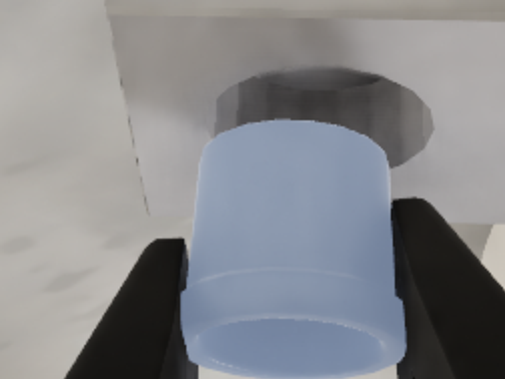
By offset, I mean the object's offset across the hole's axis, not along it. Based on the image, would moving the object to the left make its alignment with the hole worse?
Yes
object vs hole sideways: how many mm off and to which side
2.2 mm, left
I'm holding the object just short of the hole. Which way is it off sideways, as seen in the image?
Left.
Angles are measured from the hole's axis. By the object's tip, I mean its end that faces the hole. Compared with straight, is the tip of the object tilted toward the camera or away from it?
The tip is tilted 4° toward the camera.
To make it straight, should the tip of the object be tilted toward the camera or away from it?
The tip should be tilted 4° away from the camera.
